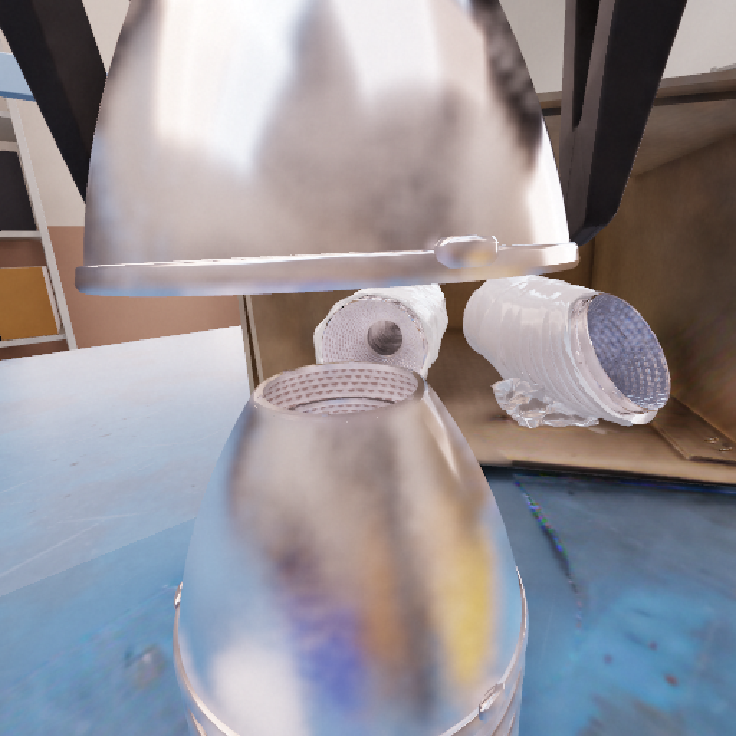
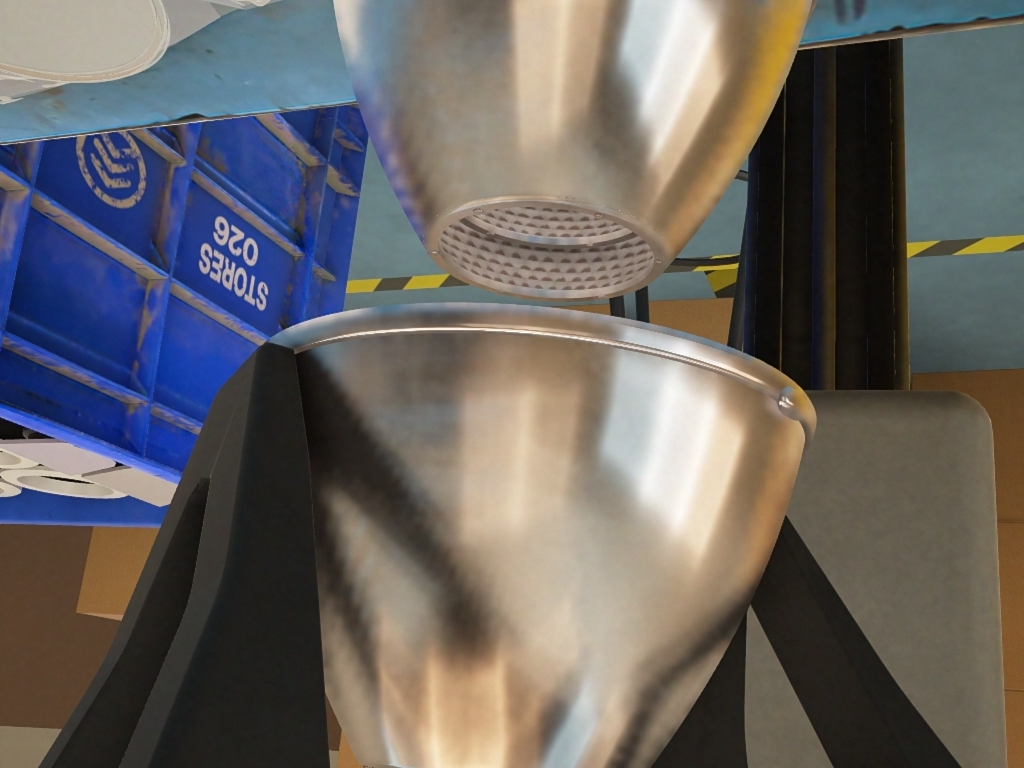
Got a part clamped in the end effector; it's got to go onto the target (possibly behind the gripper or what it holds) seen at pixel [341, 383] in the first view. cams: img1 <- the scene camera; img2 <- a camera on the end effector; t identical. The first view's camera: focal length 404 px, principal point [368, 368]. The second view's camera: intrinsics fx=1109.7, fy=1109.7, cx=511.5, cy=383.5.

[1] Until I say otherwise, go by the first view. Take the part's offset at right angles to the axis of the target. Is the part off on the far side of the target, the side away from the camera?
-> No
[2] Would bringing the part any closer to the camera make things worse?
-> Yes
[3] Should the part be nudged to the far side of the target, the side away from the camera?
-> Yes
